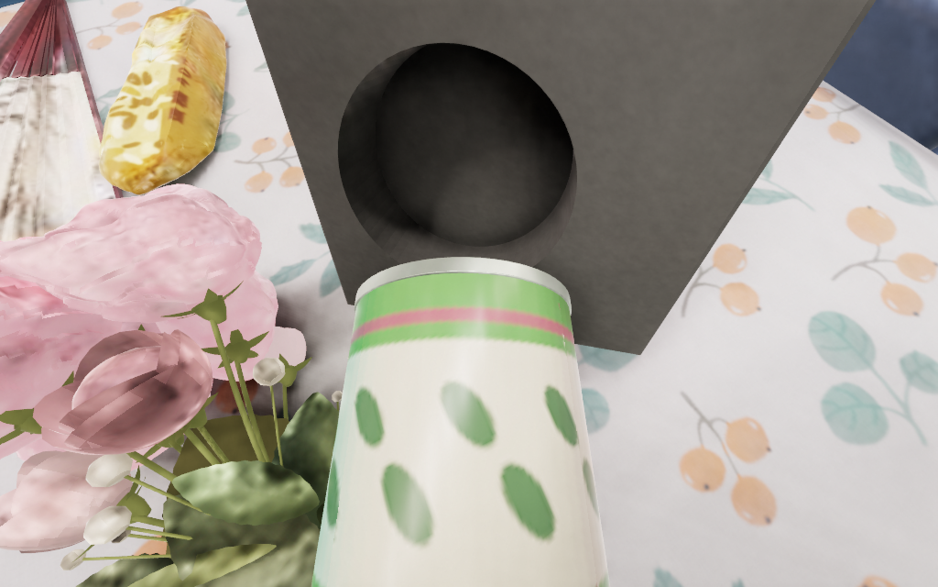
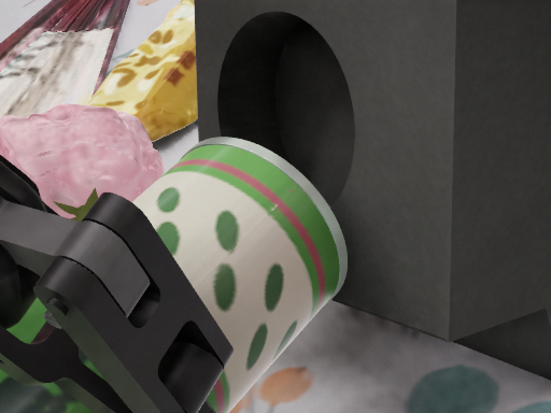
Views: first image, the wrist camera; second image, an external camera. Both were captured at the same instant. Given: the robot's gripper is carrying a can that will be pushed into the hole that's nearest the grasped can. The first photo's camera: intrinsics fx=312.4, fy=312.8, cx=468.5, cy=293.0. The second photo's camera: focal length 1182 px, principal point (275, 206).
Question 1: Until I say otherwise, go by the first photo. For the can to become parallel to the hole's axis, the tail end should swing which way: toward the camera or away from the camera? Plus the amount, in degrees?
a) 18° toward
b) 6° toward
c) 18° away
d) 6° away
a
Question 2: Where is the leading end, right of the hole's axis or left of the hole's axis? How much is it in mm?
right, 16.6 mm
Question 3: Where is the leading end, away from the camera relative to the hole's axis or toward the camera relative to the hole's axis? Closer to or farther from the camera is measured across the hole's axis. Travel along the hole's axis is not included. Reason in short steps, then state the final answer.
The first photo: leading end at (463, 310), hole at (451, 194)
The second photo: leading end at (260, 224), hole at (281, 118)
Let g be the gap along the axis, d the offset away from the first photo's camera, and s the offset to the right in the first photo
s ≈ 16.6 mm
In the first photo it looks 28.8 mm out along the axis: 0.48 g + 0.86 d - 0.16 s = 28.8
In the second photo it looks 12.1 mm out along the axis: 0.78 g + 0.32 d - 0.54 s = 12.1
Solving: g = 15.6 mm, d = 27.9 mm
Answer: away
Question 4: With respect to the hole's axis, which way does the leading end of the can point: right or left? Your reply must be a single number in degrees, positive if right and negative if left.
-18
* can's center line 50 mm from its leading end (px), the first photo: (462, 491)
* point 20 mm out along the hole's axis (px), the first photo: (432, 229)
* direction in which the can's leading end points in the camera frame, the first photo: [0.00, -0.91, 0.42]
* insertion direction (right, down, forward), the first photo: [0.20, -0.66, 0.72]
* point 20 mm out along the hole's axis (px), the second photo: (233, 126)
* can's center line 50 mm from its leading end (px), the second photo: (164, 319)
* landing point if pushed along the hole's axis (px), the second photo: (297, 215)
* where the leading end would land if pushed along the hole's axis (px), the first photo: (472, 280)
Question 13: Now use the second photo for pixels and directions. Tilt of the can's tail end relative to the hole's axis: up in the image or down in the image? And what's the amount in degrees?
down, 25°
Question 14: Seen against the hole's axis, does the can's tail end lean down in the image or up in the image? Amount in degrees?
down, 25°
